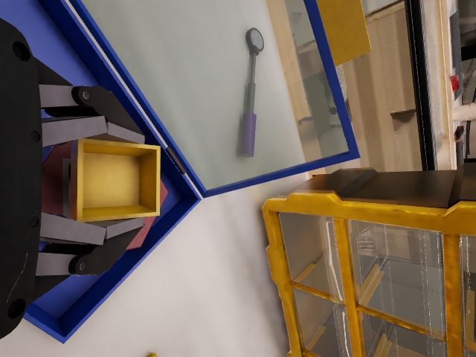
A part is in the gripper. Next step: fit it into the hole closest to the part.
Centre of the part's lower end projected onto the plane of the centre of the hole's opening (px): (100, 180)
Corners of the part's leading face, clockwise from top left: (71, 143), (145, 150), (144, 211), (70, 217)
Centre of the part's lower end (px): (111, 180)
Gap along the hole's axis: 0.0250 m
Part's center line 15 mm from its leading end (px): (117, 180)
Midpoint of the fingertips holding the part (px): (126, 180)
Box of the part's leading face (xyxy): [70, 143, 145, 217]
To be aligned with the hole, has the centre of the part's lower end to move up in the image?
No
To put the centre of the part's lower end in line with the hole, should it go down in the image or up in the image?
Down
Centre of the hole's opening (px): (106, 195)
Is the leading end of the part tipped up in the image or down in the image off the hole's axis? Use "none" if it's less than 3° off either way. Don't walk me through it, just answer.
none
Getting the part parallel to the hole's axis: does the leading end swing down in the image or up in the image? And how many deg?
0°
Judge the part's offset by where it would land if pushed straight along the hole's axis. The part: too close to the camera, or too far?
Too close
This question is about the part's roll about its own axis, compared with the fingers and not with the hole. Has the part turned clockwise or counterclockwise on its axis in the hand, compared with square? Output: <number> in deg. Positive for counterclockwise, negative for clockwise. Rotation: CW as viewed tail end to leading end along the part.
0
